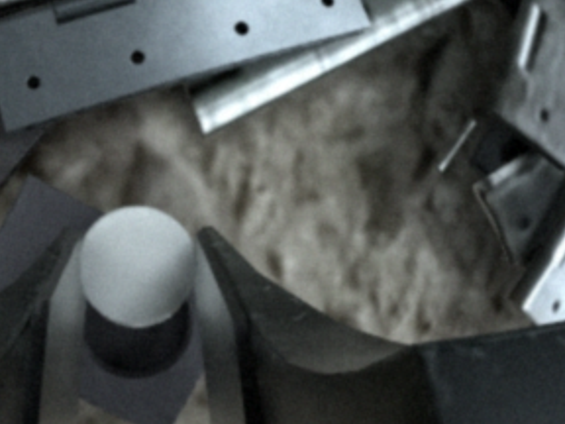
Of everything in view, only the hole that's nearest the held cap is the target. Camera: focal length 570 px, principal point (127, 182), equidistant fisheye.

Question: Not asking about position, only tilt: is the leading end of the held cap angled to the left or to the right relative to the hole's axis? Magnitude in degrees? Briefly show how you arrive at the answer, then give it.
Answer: Leading end at (137, 272)
10 mm back along its center line: (136, 266)
If it were straight, that would be at (138, 274)
The difference has a component of 1.5 px to the left
At about 3.94 px/mm, that's 1.5 / 3.94 = 0.4 mm
Its back end leans asin(0.4 / 10) = 2° that way, so its leading end points to the right
So: 2° right
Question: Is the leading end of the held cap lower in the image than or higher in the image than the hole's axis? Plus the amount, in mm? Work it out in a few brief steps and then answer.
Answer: Leading end at (137, 272), hole at (135, 323)
Gap along the axis ≈ 5.5 mm
Pushed straight in, it lands at (136, 271)
Its miss has a component of 51.8 px toward the top of the picture
Scale that way ≈ 3.52 px/mm
Offset = 51.8 / 3.52 = 14.7 mm
So: 14.7 mm higher
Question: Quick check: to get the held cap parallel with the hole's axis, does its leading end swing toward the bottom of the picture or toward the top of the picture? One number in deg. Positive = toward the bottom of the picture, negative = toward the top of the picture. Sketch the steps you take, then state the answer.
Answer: Leading end at (137, 272)
10 mm back along its center line: (136, 266)
If it were straight, that would be at (138, 274)
The difference has a component of 8.0 px toward the top of the picture
At about 3.92 px/mm, that's 8.0 / 3.92 = 2.0 mm
Its back end leans asin(2.0 / 10) = 12° that way, so its leading end points toward the bottom of the picture
So: -12
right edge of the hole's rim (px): (193, 322)
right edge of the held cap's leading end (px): (192, 271)
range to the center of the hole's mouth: 16.2 cm
